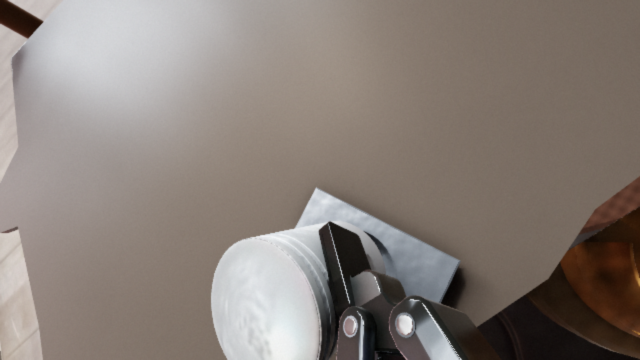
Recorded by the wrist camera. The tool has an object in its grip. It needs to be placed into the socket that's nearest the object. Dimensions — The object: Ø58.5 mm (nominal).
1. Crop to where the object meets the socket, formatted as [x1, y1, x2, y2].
[190, 110, 440, 360]
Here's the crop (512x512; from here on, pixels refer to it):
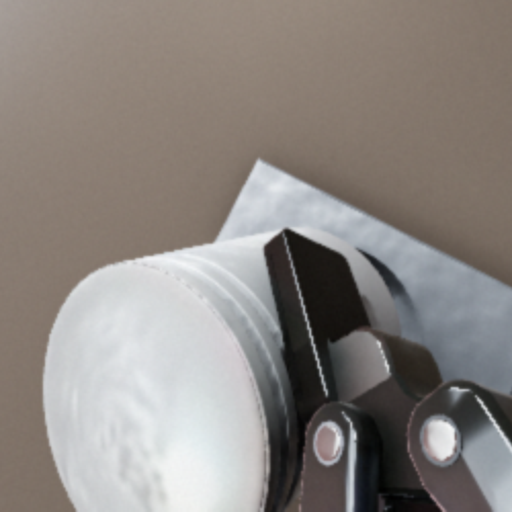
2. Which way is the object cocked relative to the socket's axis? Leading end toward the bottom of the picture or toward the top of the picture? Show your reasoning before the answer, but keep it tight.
Leading end at (306, 326)
50 mm back along its center line: (197, 385)
If it were straight, that would be at (249, 350)
The difference has a component of 40.0 px toward the bottom of the picture
At about 4.99 px/mm, that's 40.0 / 4.99 = 8.0 mm
Its back end leans asin(8.0 / 50) = 9° that way, so its leading end points toward the top of the picture
=> Up
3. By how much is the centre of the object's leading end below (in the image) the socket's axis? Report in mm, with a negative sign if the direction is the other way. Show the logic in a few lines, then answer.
Leading end at (306, 326), socket at (327, 334)
Gap along the axis ≈ 22.0 mm
Pushed straight in, it lands at (321, 320)
Its miss has a component of 13.8 px toward the top of the picture
Scale that way ≈ 3.16 px/mm
Offset = 13.8 / 3.16 = 4.4 mm
=> -4.4
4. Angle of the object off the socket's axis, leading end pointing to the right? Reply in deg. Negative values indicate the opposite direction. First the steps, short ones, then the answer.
Leading end at (306, 326)
50 mm back along its center line: (197, 385)
If it were straight, that would be at (249, 350)
The difference has a component of 55.1 px to the left
At about 4.34 px/mm, that's 55.1 / 4.34 = 12.7 mm
Its back end leans asin(12.7 / 50) = 15° that way, so its leading end points to the right
=> 15
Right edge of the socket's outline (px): (420, 337)
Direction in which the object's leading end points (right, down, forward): [0.54, 0.03, 0.84]
